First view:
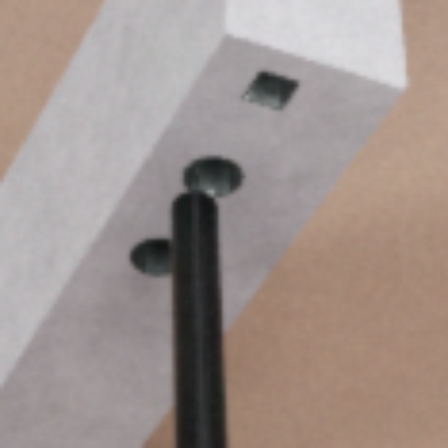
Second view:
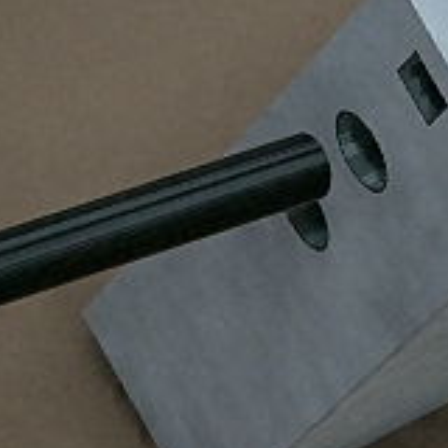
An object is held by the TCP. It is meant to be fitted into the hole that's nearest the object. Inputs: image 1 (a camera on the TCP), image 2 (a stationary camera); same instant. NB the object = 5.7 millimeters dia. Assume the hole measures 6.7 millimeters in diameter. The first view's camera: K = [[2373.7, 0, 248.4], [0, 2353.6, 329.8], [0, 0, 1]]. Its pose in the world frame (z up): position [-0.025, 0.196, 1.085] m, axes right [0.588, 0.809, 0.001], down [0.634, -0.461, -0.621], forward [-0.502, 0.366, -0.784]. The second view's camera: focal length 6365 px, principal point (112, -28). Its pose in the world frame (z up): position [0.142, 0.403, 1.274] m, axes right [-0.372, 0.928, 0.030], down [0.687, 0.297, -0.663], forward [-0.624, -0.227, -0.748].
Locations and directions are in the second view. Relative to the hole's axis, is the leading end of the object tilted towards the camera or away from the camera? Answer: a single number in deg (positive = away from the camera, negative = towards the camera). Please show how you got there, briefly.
If it were straight, the object would be seen about 66° from end-on
It's seen about 55° from end-on
Its back end leans 66 - 55 = 11° towards the camera, so its leading end points away from the camera
Answer: 11
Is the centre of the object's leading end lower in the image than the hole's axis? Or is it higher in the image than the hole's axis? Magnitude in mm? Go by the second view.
higher, 0.8 mm
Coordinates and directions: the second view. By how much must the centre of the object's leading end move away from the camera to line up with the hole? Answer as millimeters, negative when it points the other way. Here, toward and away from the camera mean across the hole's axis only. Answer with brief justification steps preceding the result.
The second view: leading end at (309, 166), hole at (361, 151)
The first view: leading end at (194, 209), hole at (212, 177)
Let g be the gap along the axis, d the offset away from the second view's camera, and s the offset downward in the second view
s ≈ -0.8 mm
In the second view it looks 4.4 mm out along the axis: 0.91 g + 0.41 d = 4.4
In the first view it looks -2.4 mm across the axis (right is positive): -0.55 d + 0.83 s = -2.4
Solving: g = 3.4 mm, d = 3.2 mm
Answer: -3.2
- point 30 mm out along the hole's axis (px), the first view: (217, 371)
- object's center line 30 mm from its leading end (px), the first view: (198, 364)
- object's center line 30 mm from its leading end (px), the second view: (18, 262)
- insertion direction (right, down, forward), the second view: [0.83, -0.40, 0.39]
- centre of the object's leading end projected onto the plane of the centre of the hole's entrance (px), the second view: (343, 149)
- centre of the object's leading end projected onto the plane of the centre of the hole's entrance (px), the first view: (193, 188)
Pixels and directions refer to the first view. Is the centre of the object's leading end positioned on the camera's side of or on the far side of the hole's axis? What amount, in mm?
far side, 2.0 mm
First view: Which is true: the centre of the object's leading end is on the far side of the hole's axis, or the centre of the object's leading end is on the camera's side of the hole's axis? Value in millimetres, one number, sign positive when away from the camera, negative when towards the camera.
2.0
